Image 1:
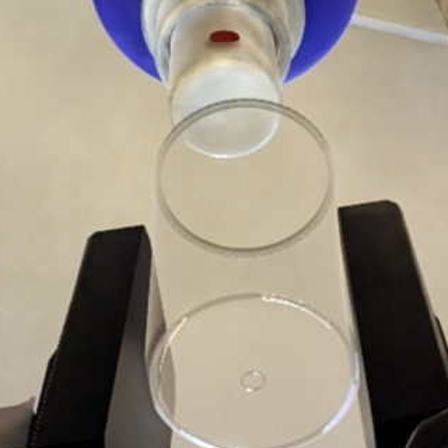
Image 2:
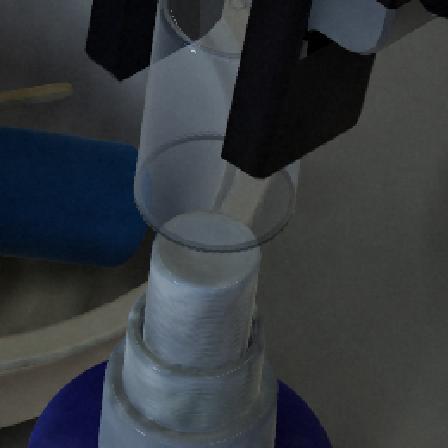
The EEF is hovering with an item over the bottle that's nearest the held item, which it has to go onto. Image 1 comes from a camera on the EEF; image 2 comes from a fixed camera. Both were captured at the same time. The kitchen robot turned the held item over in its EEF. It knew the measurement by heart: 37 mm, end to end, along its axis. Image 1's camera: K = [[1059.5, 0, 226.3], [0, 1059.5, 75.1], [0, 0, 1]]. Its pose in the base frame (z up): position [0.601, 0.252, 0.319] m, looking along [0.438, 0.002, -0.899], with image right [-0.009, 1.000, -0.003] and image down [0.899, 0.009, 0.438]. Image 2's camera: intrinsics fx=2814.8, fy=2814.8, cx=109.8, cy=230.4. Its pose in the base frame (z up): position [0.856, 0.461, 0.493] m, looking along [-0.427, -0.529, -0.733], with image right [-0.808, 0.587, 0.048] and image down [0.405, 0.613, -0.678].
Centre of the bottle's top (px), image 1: [225, 110]
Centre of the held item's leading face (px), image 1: [244, 178]
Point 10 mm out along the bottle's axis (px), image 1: [225, 146]
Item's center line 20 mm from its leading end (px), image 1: [248, 274]
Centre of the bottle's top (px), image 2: [207, 247]
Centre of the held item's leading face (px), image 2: [214, 193]
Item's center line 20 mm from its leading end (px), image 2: [226, 93]
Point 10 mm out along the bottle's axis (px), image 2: [212, 200]
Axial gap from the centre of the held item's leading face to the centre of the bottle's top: 1.48 cm
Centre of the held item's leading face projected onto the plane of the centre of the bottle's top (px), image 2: [207, 263]
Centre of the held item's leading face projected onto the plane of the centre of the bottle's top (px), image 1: [243, 122]

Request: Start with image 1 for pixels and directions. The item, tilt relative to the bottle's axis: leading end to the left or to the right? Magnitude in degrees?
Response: 0.6 degrees left

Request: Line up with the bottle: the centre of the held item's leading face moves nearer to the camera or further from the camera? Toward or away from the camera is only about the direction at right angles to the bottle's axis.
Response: Nearer
